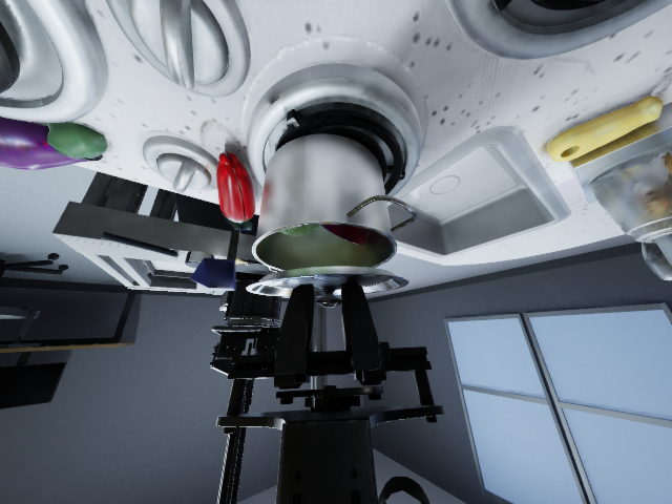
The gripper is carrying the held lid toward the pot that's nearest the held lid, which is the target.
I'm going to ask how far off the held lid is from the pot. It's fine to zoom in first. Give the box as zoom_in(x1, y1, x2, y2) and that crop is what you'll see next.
zoom_in(180, 120, 440, 380)
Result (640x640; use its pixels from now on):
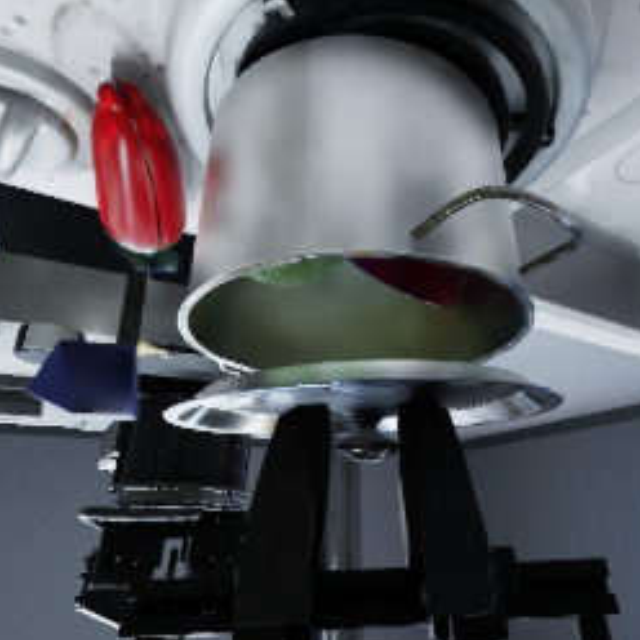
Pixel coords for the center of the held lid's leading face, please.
(366, 396)
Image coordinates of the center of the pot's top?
(359, 339)
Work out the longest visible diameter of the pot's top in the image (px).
358
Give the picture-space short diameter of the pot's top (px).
130
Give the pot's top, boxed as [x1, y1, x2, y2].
[176, 253, 534, 383]
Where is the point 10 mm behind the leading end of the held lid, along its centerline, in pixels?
(367, 435)
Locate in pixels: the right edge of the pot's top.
(528, 336)
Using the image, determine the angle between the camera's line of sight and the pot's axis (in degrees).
70
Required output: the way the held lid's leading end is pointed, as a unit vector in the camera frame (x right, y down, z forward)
[-0.04, -0.95, 0.30]
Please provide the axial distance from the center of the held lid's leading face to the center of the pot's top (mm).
16
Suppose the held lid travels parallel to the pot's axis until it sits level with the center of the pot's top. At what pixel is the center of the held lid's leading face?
(365, 339)
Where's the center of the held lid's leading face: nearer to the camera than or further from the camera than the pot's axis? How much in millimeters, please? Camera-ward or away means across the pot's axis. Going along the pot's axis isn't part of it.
0 mm
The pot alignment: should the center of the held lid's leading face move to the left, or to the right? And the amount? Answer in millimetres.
1 mm left
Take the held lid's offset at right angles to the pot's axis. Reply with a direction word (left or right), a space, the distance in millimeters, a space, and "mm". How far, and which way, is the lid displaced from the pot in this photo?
right 1 mm
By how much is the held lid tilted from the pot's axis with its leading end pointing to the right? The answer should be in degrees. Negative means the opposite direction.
-1
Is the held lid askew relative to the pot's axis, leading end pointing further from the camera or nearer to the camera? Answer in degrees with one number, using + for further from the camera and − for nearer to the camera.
-4
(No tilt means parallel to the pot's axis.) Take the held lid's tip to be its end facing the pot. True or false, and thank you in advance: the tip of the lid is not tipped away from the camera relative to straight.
True
